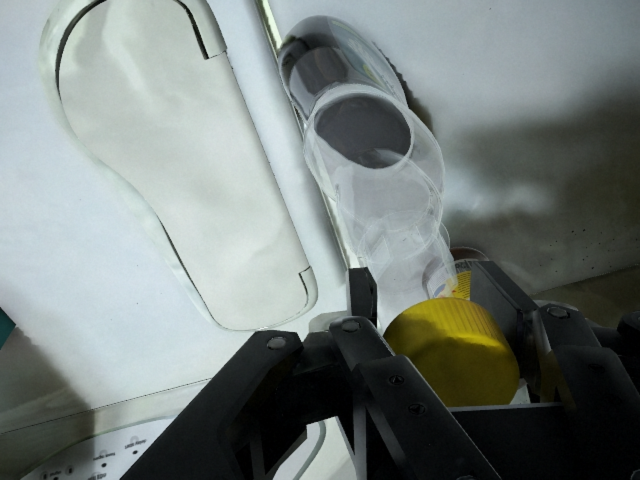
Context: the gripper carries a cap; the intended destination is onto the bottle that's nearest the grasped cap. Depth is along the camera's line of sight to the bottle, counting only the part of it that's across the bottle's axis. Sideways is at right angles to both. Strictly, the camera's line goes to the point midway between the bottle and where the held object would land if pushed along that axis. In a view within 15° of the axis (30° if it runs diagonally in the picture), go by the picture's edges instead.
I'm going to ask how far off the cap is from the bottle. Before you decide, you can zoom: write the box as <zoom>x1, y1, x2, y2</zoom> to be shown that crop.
<zoom>290, 200, 530, 440</zoom>
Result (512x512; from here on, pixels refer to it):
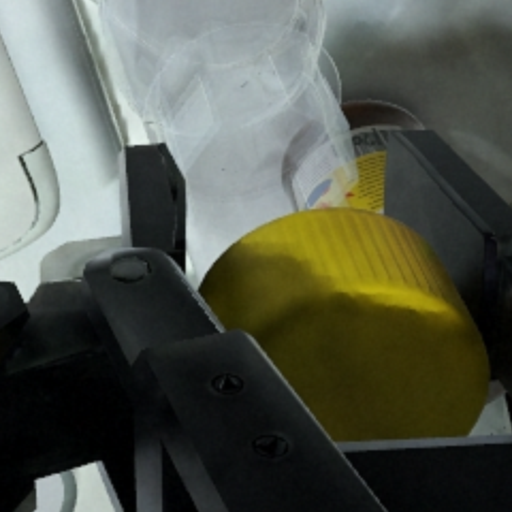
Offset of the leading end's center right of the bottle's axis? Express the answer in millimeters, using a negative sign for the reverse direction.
0
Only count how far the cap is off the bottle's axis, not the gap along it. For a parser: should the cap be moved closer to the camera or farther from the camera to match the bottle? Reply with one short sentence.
It should be moved closer to the camera.
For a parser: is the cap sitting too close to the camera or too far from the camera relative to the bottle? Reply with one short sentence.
It is too far from the camera.
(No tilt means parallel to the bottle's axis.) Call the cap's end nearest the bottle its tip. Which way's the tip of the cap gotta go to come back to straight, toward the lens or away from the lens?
Toward
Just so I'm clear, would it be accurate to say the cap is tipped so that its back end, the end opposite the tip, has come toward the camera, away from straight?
Yes
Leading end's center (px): (318, 313)
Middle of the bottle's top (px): (267, 177)
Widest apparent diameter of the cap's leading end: 261 px
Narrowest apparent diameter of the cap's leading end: 200 px
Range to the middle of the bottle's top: 16.6 cm
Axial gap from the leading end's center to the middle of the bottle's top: 27 mm
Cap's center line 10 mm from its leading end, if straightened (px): (340, 372)
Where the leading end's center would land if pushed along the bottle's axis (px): (271, 185)
